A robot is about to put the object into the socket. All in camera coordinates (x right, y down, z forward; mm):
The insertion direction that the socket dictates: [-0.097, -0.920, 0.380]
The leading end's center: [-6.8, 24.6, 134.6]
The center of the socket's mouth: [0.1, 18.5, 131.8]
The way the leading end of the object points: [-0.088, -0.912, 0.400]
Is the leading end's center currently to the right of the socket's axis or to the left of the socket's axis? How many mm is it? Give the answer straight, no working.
left, 7.3 mm
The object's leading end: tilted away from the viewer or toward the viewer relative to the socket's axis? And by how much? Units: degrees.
away, 1 deg
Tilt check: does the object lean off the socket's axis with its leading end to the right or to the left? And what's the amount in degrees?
right, 1 deg
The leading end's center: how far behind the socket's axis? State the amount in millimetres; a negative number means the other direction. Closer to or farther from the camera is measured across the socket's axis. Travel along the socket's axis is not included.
4.9
